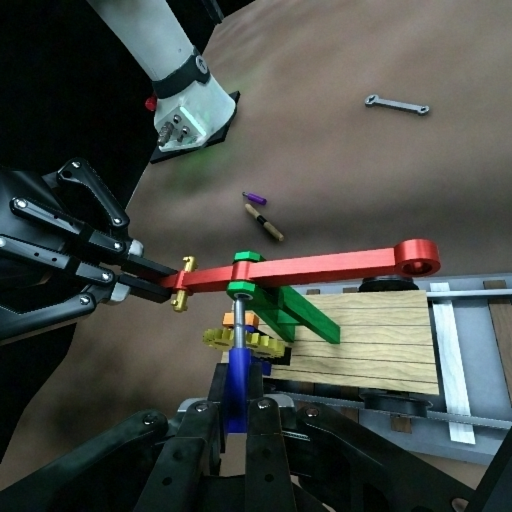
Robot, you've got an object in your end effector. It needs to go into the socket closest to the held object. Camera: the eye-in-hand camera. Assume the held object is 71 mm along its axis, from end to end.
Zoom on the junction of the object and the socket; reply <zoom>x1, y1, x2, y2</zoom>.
<zoom>190, 280, 290, 380</zoom>
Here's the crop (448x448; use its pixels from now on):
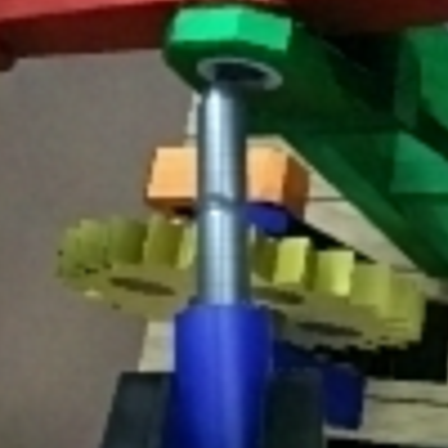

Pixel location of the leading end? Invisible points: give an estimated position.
(221, 85)

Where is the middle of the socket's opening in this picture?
(239, 73)

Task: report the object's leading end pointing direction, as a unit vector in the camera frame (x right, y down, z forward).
[-0.04, -0.85, 0.53]

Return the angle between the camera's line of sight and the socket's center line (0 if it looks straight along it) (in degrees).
70°

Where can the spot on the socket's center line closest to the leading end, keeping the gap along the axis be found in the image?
(237, 83)

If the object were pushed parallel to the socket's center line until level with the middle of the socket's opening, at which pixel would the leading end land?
(223, 75)

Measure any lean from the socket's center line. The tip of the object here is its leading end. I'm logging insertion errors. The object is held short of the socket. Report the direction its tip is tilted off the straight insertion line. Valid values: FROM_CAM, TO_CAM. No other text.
FROM_CAM

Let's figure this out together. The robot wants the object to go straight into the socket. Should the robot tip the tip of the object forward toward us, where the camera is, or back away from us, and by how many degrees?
Forward toward us, 5 degrees.

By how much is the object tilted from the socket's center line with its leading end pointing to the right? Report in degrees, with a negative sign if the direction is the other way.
-10

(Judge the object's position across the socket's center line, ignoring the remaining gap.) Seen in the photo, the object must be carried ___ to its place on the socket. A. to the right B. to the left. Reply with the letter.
A

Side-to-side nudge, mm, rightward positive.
2 mm

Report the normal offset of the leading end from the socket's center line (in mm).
3 mm
